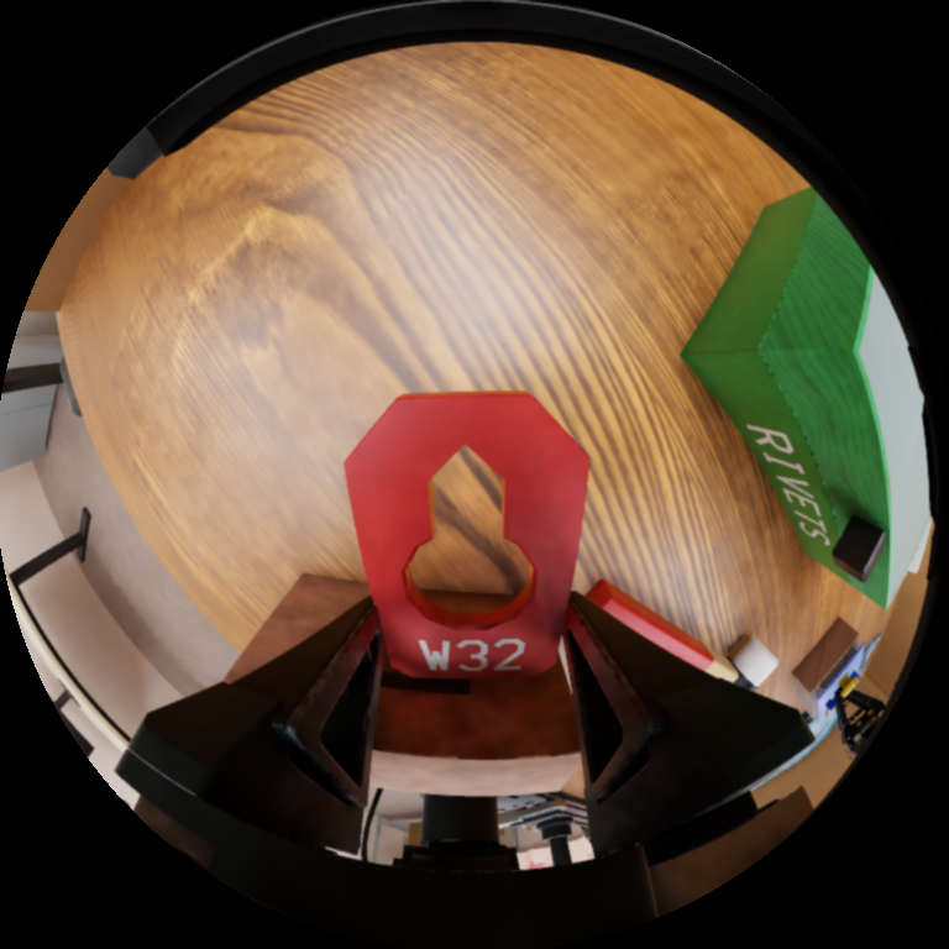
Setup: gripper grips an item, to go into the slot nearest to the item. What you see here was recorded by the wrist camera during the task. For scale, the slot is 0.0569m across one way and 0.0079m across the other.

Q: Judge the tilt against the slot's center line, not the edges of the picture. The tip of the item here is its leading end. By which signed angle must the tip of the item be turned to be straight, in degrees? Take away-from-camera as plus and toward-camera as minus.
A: -6°

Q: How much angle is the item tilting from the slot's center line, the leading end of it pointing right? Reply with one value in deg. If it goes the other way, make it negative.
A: 6

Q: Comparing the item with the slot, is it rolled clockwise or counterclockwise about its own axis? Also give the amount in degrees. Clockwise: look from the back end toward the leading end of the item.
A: Clockwise, 1°
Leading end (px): (473, 671)
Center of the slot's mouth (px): (394, 680)
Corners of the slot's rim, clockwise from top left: (325, 660), (471, 679), (471, 694), (319, 674)
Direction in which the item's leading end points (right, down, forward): [0.02, 0.93, 0.36]
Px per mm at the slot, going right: 2.7
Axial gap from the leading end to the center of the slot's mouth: 8 mm
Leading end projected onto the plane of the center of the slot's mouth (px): (471, 684)
